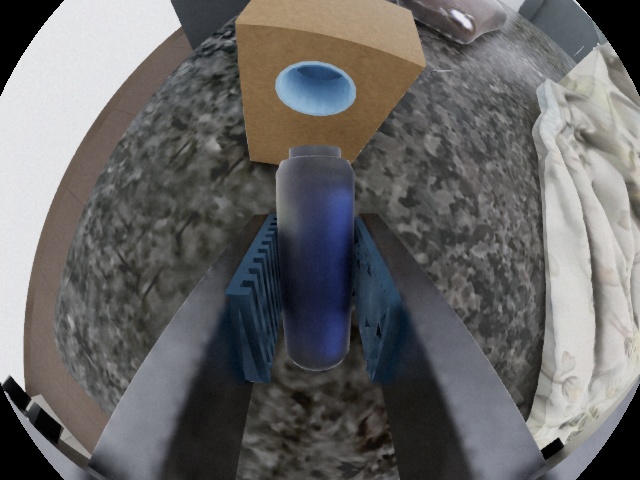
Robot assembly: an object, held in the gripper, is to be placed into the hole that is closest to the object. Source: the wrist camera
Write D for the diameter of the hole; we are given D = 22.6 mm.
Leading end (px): [314, 149]
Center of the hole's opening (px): [315, 91]
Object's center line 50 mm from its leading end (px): [316, 317]
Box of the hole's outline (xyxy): [279, 64, 351, 113]
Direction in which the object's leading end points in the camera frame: [-0.01, -0.98, -0.21]
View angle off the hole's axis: 46°
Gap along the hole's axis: 21.6 mm
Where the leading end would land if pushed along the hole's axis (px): [323, 93]
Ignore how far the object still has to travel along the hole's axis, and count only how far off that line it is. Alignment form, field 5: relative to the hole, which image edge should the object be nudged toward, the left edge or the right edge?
Left edge
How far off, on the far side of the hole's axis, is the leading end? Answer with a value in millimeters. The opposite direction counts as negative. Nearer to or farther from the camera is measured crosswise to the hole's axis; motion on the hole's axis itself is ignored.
0.3
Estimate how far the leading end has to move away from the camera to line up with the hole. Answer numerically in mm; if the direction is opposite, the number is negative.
-0.3
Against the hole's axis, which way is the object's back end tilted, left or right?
Right
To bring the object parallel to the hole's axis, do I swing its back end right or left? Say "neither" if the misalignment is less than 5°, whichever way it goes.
Left
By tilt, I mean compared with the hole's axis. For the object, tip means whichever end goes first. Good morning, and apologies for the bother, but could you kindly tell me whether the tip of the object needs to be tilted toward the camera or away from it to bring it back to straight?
Away
